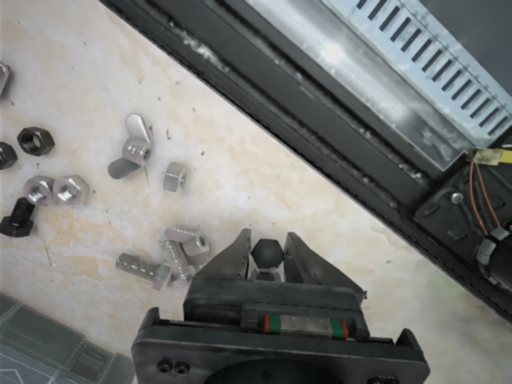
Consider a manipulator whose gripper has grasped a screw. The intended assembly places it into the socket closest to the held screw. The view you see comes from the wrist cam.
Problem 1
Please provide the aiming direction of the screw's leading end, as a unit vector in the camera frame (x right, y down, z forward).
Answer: [-0.02, 0.50, 0.87]
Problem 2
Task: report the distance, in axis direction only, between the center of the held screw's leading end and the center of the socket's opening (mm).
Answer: 28.4
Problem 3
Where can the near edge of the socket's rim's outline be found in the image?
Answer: (263, 289)
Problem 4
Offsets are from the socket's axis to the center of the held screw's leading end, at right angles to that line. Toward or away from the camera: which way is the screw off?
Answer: Toward the camera
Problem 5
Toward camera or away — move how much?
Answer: 2.4 mm away from the camera.
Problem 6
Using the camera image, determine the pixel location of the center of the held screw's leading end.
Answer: (265, 266)
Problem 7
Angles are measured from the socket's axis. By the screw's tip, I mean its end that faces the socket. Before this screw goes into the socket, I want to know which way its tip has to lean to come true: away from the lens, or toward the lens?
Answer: Toward the lens
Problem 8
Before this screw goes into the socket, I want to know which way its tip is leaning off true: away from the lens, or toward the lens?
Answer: Away from the lens
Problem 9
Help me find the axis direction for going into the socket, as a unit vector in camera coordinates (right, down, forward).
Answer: [-0.07, 0.69, 0.72]
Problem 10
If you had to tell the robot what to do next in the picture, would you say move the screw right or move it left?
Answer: I'd say move it right.
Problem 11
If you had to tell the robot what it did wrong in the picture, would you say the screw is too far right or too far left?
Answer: I'd say it's too far left.
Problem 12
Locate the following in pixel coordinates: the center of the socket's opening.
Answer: (265, 280)
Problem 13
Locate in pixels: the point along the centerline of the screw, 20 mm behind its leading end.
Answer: (267, 259)
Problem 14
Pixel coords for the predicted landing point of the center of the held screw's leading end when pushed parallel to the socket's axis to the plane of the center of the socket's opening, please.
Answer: (262, 282)
